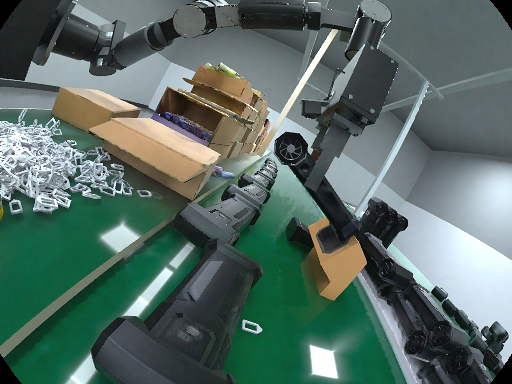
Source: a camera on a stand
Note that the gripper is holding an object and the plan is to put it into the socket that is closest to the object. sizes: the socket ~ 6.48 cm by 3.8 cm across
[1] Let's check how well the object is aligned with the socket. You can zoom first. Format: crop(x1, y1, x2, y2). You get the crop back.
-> crop(240, 100, 460, 320)
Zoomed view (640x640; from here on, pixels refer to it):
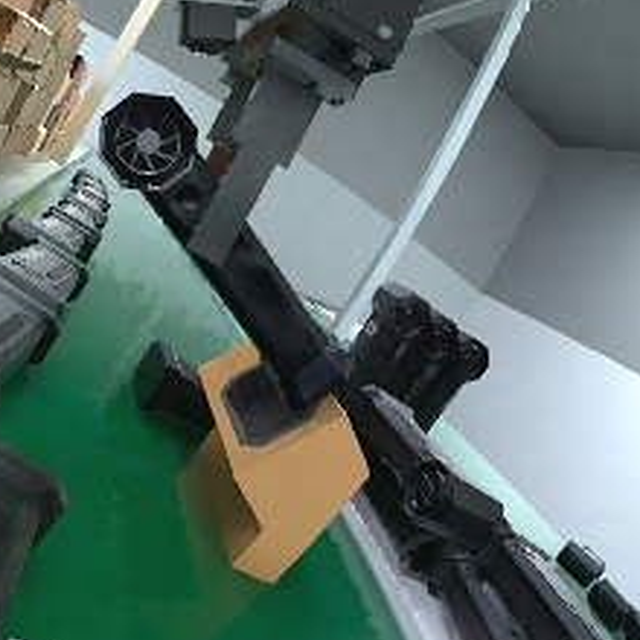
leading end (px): (309, 370)
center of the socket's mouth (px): (266, 396)
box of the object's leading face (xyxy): [269, 335, 354, 411]
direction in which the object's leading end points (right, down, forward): [0.62, 0.78, 0.09]
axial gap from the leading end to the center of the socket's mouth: 5.6 mm
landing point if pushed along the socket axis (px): (313, 379)
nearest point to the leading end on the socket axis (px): (262, 388)
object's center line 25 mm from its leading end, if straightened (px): (289, 329)

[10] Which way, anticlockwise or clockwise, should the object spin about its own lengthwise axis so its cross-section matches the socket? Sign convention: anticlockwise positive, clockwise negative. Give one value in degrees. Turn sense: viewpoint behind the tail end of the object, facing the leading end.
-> 0

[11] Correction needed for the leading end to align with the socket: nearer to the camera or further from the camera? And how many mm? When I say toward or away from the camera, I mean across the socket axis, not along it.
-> Unclear from this view: probably between 4.0 mm further and 17.0 mm further. I'd look again from closer, or from another side.

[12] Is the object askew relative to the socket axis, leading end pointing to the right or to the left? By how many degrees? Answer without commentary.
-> 8° right

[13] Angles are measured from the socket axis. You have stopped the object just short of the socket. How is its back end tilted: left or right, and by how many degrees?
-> Left, 8°

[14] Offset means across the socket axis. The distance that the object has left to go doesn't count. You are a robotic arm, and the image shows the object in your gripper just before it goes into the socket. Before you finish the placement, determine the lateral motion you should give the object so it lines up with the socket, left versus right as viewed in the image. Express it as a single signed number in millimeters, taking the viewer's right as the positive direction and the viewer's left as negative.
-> -24.6 mm
